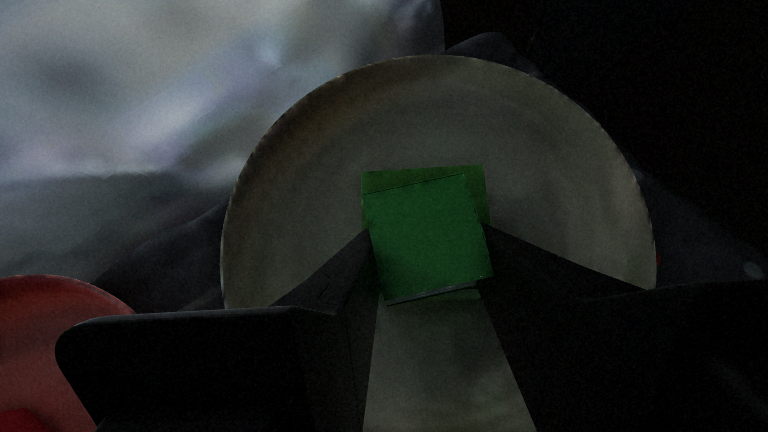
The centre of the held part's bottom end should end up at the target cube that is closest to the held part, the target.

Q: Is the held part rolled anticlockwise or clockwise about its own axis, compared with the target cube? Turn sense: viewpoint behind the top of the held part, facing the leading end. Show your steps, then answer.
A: Across its leading end, its midline runs from [377, 263] to [460, 245]
Matched to the target cube, that would run from [376, 255] to [462, 253]
So it's rolled about 11° anticlockwise
Answer: anticlockwise

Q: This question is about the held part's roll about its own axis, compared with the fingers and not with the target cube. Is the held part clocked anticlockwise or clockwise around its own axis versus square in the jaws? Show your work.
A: Across its leading end, its midline runs from [377, 263] to [460, 245]
Square in the fingers, that would run from [376, 256] to [462, 252]
So it's rolled about 10° anticlockwise
Answer: anticlockwise

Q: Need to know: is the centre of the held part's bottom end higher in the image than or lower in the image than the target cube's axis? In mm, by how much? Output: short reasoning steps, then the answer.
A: Leading end at [419, 254], target cube at [425, 225]
Gap along the axis ≈ 3.6 mm
Pushed straight on, it lands at [419, 256]
Its miss has a component of 31.3 px toward the bottom of the picture
Scale that way ≈ 2.57 px/mm
Offset = 31.3 / 2.57 = 12.2 mm
Answer: 12.2 mm lower

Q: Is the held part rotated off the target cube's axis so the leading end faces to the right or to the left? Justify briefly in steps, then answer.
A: Leading end at [419, 254]
30 mm back along its center line: [426, 232]
If it were straight, that would be at [419, 231]
The difference has a component of 7.5 px to the right
At about 3.61 px/mm, that's 7.5 / 3.61 = 2.1 mm
Its top leans asin(2.1 / 30) = 4° that way, so its leading end points to the left
Answer: left

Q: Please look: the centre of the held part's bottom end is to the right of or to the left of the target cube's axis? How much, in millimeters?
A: 2.6 mm left

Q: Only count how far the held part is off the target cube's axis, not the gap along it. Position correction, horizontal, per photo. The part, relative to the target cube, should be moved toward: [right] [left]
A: Right

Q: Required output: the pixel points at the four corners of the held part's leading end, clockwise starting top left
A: [368, 224], [449, 206], [473, 287], [386, 307]

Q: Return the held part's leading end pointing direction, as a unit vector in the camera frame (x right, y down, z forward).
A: [0.03, 0.31, 0.95]
